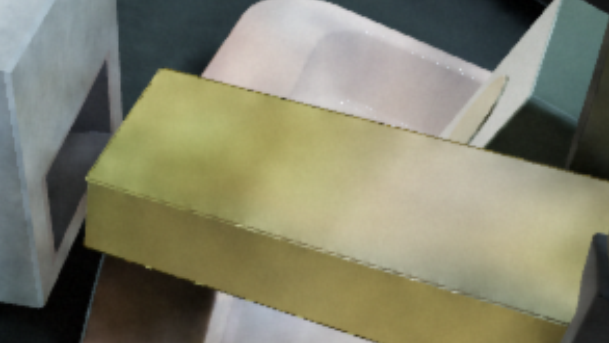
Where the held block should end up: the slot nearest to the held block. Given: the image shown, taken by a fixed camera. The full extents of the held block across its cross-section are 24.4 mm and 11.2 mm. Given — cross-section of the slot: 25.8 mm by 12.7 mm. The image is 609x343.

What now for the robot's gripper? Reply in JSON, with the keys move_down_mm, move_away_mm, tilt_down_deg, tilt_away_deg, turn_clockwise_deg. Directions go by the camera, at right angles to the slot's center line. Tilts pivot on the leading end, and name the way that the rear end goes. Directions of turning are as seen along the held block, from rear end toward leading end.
{"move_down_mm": 0.5, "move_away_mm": 2.2, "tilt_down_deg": -9, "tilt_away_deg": 1, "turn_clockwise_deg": 0}
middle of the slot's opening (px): (81, 154)
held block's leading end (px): (121, 154)
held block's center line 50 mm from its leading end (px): (544, 277)
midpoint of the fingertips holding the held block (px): (603, 337)
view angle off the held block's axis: 75°
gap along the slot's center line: 5.8 mm
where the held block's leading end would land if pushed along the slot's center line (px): (77, 149)
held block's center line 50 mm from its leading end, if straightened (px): (566, 203)
